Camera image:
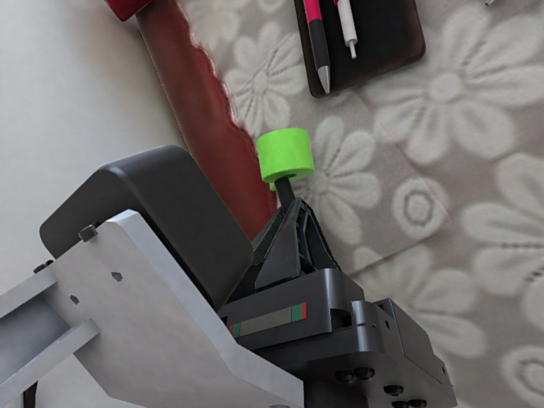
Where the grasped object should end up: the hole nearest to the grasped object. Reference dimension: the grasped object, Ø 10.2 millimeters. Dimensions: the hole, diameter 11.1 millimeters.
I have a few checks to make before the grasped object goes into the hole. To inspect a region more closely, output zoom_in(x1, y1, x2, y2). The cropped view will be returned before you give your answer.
zoom_in(240, 130, 340, 230)
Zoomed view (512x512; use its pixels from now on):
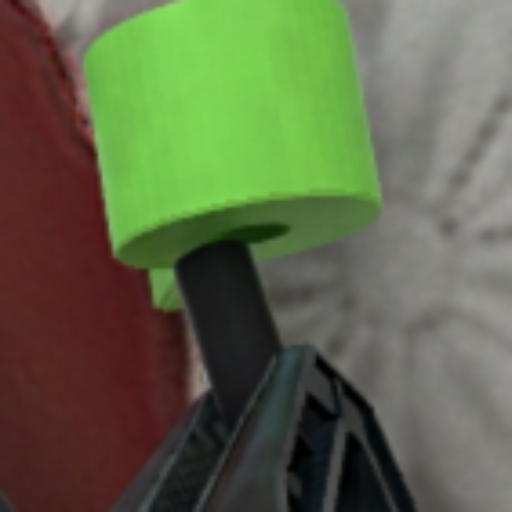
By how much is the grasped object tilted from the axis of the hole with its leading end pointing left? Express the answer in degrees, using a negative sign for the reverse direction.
8
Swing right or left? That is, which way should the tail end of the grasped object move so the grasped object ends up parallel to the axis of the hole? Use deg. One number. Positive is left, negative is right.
8
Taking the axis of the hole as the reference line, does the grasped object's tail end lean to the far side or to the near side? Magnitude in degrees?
near side, 13°
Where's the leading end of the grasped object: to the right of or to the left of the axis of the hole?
left
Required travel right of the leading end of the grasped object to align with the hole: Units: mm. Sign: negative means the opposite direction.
5.1
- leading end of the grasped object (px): (211, 259)
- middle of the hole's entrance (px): (248, 235)
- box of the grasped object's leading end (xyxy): [172, 238, 250, 279]
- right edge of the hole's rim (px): (292, 227)
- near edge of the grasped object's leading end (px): (206, 243)
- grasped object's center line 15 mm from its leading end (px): (246, 366)
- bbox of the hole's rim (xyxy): [205, 223, 291, 247]
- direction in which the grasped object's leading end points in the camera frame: [-0.28, -0.89, 0.35]
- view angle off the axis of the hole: 77°
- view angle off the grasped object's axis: 66°
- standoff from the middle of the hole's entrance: 2.8 mm
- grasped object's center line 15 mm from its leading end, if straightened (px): (231, 376)
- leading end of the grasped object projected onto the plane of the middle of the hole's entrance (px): (207, 238)
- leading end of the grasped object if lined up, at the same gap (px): (252, 256)
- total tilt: 15°
